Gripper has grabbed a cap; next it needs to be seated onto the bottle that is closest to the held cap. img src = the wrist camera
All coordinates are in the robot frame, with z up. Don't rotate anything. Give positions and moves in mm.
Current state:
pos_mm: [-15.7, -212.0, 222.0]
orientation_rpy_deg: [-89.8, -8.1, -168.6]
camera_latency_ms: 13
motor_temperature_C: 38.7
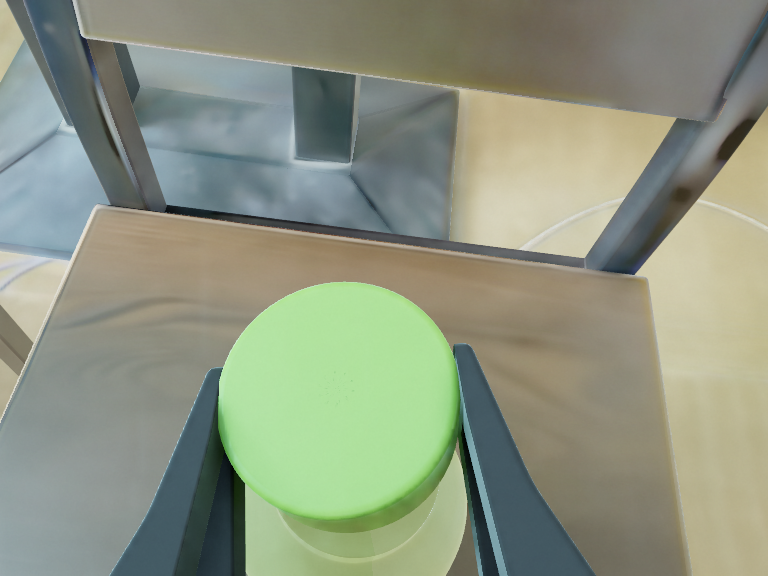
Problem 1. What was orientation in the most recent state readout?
[-89.8, -8.1, -168.6]
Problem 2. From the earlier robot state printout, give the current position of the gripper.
[-15.7, -212.0, 222.0]
